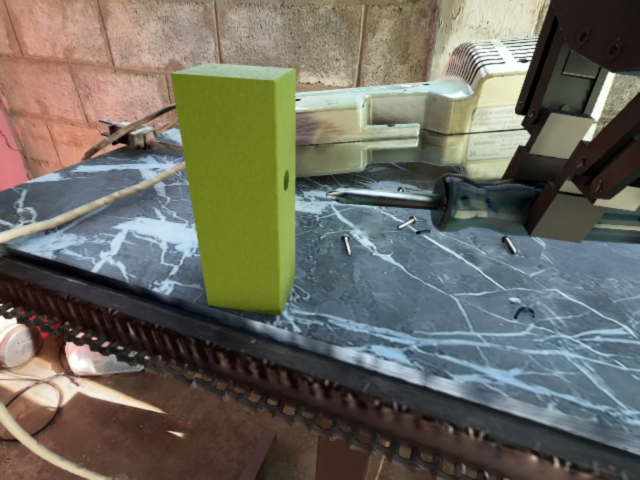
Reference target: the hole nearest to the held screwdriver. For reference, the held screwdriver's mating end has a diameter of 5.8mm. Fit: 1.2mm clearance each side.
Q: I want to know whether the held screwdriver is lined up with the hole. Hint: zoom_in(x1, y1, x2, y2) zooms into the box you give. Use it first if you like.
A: zoom_in(220, 80, 400, 260)
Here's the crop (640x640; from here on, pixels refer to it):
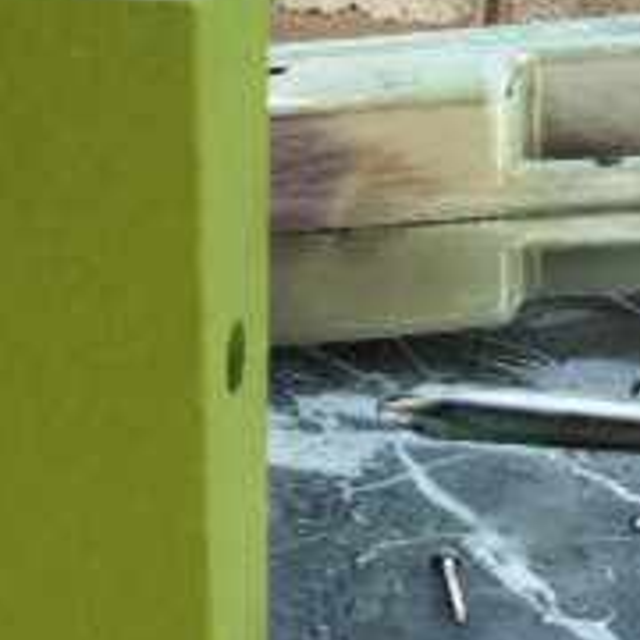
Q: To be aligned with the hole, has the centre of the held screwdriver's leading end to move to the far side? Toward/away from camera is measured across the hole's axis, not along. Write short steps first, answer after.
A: Leading end at (377,407), hole at (235,357)
Gap along the axis ≈ 16.6 mm
Pushed straight in, it lands at (218,390)
Its miss has a component of 14.6 px to the near side
Scale that way ≈ 2.23 px/mm
Offset = 14.6 / 2.23 = 6.5 mm
So: Yes
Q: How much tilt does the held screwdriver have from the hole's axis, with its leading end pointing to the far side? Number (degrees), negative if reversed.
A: -7
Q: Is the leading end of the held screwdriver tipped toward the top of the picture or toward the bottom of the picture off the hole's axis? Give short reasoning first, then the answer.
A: Leading end at (377,407)
20 mm back along its center line: (574,421)
If it were straight, that would be at (575,428)
The difference has a component of 7.0 px toward the top of the picture
At about 10.04 px/mm, that's 7.0 / 10.04 = 0.7 mm
Its back end leans asin(0.7 / 20) = 2° that way, so its leading end points toward the bottom of the picture
So: Down
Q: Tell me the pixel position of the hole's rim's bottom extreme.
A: (232,396)
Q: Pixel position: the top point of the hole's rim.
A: (239,319)
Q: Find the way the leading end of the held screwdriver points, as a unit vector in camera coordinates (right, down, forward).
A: [-1.00, -0.07, 0.00]
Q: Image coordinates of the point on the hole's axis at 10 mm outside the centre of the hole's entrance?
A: (327,367)
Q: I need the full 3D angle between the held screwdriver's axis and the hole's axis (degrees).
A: 7
